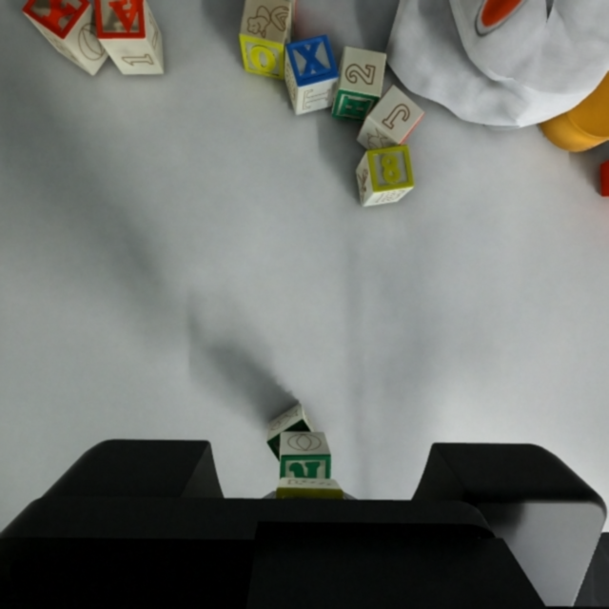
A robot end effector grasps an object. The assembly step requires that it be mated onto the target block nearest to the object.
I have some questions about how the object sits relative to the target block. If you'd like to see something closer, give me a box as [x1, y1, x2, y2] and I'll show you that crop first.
[240, 430, 400, 590]
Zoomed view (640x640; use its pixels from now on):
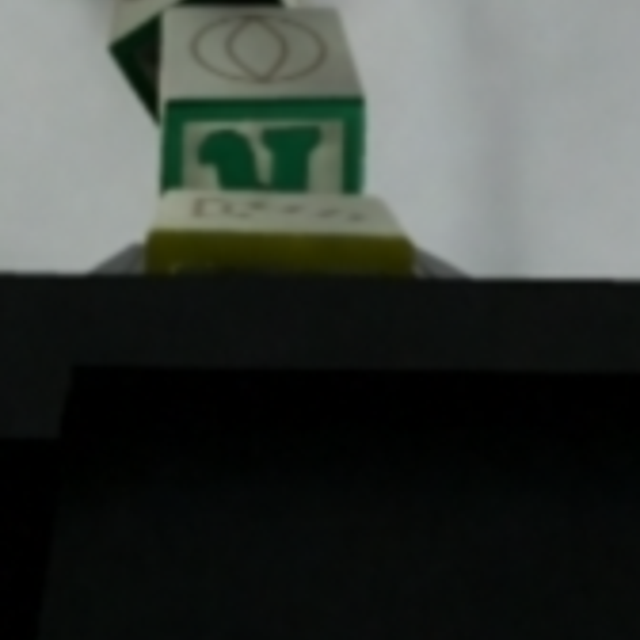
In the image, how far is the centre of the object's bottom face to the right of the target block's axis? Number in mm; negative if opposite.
-0.8
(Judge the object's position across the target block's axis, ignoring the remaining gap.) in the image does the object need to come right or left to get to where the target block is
right
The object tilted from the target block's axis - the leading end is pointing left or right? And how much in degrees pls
0.6 degrees right
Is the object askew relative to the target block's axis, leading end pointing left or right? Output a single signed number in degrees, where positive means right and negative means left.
0.6
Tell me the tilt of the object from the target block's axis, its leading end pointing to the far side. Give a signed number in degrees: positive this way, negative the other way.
25.2
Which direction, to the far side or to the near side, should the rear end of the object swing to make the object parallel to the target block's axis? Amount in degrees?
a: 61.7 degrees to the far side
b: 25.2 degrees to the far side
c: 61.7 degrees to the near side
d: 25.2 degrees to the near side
b
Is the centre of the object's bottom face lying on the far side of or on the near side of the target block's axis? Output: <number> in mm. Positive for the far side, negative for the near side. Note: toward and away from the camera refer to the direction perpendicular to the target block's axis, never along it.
4.1
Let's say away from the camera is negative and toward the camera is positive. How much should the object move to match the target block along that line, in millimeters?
+4.1 mm
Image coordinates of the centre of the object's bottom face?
[271, 325]
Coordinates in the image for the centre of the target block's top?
[262, 201]
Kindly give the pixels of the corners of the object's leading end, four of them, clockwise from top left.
[162, 187], [385, 194], [389, 476], [147, 468]
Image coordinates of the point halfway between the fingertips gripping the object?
[264, 278]
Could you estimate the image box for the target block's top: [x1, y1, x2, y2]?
[154, 97, 369, 305]
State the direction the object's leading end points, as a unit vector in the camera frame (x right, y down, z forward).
[-0.01, 0.40, 0.91]
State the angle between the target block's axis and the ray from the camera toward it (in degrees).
33.0
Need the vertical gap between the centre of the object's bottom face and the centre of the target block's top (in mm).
18.7
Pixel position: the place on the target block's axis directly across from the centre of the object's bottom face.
[274, 293]
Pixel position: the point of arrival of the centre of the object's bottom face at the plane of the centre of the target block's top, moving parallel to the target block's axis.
[260, 229]
